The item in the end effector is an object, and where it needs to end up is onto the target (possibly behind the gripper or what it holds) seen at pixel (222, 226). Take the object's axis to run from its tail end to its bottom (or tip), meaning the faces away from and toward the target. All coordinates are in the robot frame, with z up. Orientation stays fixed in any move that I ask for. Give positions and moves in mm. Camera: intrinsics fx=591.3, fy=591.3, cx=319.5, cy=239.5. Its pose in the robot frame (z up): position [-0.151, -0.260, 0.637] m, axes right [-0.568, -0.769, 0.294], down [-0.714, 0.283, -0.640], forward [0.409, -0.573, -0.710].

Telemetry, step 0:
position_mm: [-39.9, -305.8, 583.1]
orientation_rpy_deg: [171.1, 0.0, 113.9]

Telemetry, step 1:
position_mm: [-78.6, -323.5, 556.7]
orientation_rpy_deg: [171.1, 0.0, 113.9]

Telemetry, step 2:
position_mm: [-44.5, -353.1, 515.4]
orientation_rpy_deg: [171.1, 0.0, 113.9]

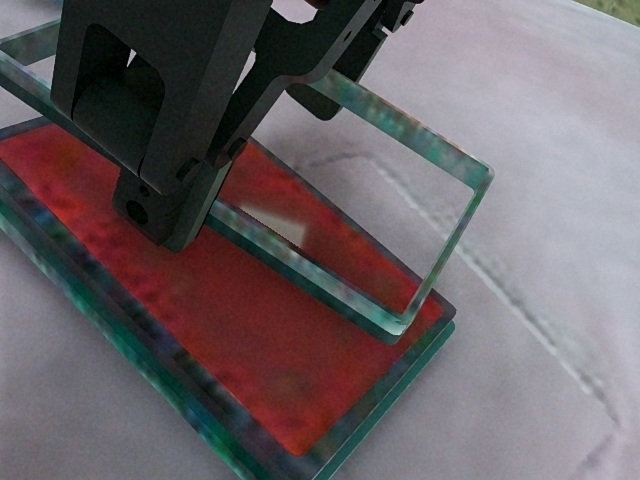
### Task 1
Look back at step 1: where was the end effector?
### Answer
[-78.6, -323.5, 556.7]
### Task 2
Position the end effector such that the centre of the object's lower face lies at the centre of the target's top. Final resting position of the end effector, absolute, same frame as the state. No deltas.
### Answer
[-64.6, -330.2, 506.6]
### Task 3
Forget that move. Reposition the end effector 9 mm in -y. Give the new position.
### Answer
[-44.5, -362.1, 515.4]
